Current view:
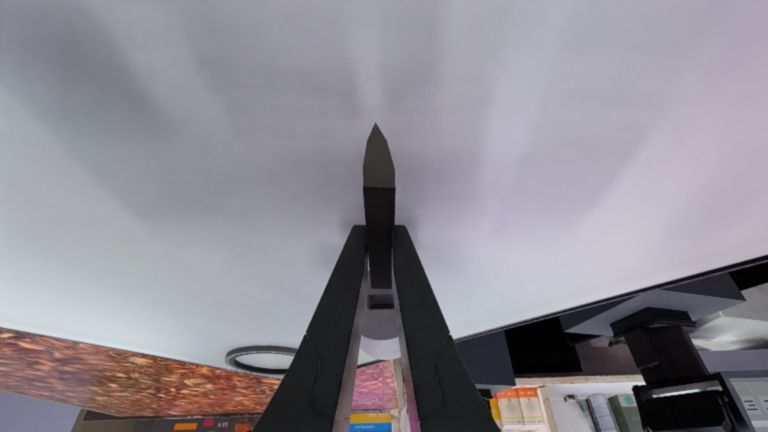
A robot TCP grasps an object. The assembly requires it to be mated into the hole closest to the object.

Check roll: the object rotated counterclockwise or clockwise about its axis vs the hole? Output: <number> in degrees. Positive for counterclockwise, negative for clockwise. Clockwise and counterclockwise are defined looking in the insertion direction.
-3

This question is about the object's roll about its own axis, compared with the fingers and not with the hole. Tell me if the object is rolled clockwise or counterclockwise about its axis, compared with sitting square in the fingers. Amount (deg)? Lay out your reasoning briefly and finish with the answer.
Across its leading end, its midline runs from [370, 286] to [392, 287]
Square in the fingers, that would run from [370, 287] to [392, 287]
So it's rolled about 2° clockwise
=> 2° clockwise

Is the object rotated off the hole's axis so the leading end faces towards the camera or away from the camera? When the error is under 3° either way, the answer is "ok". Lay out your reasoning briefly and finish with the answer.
If it were straight, the object would be seen about 26° from end-on
It's seen about 25° from end-on
Its back end leans 26 - 25 = 1° towards the camera, so its leading end points away from the camera
=> ok

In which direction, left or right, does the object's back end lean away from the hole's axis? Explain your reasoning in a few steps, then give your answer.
Leading end at [381, 287]
50 mm back along its center line: [380, 210]
If it were straight, that would be at [368, 209]
The difference has a component of 11.4 px right
At about 3.6 px/mm, that's 11.4 / 3.6 = 3.2 mm
Its back end leans asin(3.2 / 50) = 4° that way, so its leading end points left
=> right

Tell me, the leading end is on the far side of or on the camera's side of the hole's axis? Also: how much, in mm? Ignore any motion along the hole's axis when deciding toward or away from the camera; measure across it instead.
4.5 mm to the camera's side

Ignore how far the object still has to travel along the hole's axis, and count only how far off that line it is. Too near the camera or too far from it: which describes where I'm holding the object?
Too near the camera.
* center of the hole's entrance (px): [382, 301]
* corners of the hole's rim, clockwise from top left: [367, 294], [397, 293], [397, 308], [366, 309]
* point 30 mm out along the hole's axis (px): [376, 270]
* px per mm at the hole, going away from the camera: 2.1
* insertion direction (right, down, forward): [0.07, 0.60, 0.80]
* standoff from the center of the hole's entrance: 23.9 mm
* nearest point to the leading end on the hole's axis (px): [377, 277]
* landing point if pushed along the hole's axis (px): [385, 310]
